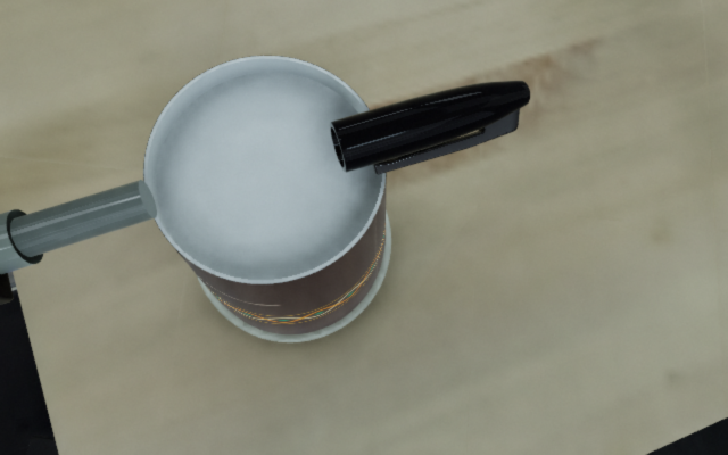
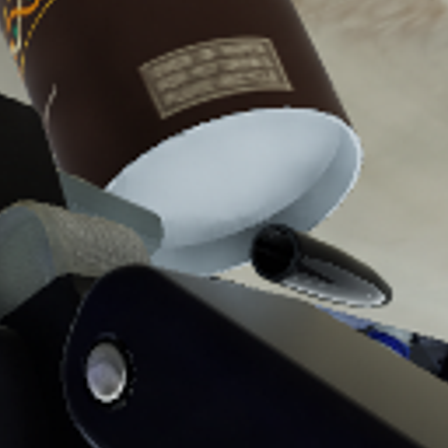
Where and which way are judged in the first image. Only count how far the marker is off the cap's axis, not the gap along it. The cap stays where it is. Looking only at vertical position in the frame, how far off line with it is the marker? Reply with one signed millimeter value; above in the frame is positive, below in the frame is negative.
+1.0 mm
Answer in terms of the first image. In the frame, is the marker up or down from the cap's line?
It's up from the line in the frame.
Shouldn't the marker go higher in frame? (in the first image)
No
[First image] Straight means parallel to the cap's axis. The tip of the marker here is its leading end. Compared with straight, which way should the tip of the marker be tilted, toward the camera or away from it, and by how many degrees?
Away from the camera, 2.6°
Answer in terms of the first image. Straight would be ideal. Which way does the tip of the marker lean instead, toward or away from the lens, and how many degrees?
Toward the lens, 2.6°
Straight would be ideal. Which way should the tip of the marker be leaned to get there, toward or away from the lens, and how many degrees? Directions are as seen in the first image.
Away from the lens, 2.6°
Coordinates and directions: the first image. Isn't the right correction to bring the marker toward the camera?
No
